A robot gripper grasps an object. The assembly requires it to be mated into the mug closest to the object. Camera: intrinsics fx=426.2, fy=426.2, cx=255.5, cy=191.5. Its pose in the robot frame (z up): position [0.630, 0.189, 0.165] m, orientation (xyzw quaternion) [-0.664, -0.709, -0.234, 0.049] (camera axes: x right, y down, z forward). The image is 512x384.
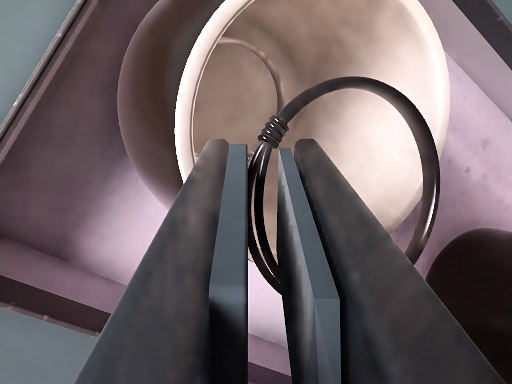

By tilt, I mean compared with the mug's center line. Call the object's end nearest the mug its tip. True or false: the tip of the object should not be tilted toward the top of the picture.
False

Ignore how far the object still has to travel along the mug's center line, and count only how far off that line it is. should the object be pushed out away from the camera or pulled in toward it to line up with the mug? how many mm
pushed out away from the camera, 1.8 mm

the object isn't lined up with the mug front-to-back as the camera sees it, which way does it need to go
back, away from the camera

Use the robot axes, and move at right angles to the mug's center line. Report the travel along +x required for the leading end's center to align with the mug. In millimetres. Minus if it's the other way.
-12.0

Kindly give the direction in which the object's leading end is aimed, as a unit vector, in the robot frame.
[0.15, -0.08, -0.99]

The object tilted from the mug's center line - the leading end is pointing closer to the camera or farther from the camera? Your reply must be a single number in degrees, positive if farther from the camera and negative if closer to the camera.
-2

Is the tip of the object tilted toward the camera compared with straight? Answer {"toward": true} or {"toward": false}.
{"toward": true}

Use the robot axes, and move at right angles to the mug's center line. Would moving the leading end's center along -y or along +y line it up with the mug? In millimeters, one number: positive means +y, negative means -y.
5.0

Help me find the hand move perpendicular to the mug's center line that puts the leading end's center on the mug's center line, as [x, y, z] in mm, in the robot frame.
[-12.0, 5.0, 0.0]
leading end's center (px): [343, 198]
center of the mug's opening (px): [331, 128]
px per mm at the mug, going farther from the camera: 3.7
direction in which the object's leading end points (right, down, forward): [-0.46, -0.12, 0.88]
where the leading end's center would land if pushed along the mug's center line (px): [305, 179]
